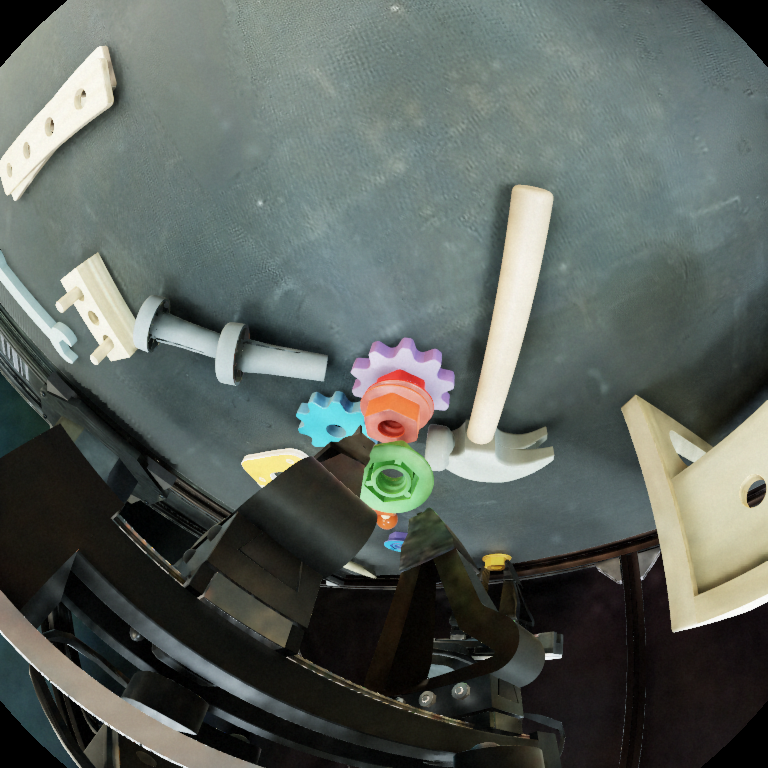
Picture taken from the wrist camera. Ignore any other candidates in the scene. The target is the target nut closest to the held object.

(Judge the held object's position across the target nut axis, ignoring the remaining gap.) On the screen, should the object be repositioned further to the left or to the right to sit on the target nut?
It should be repositioned further to the left.

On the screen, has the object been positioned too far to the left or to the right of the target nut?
It has been positioned too far to the right.

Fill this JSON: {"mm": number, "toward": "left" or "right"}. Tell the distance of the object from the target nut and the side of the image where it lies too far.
{"mm": 4.5, "toward": "right"}

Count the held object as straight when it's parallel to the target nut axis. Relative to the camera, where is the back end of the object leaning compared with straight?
Toward the camera

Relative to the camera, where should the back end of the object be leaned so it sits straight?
Away from the camera

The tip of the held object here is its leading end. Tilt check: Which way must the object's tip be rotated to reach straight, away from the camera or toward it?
The tip must be rotated 25° toward the camera.

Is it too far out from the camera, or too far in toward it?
Too far out from the camera, 3.2 mm.

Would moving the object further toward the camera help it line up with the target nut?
Yes

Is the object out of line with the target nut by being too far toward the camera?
No
